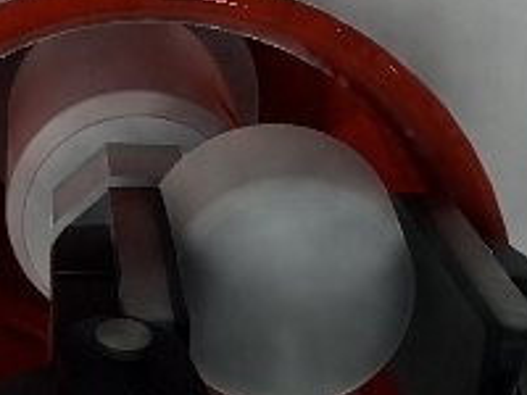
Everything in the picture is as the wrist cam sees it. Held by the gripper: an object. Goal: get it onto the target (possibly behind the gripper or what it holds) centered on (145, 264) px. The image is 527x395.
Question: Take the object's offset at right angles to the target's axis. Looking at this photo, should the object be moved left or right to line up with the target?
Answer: It should be moved left.

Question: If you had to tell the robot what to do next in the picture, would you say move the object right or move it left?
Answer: I'd say move it left.

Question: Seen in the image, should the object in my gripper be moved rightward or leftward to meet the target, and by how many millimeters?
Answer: Leftward, 15.9 mm

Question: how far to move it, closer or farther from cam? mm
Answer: farther, 1.9 mm

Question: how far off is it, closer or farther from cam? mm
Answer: closer, 1.9 mm
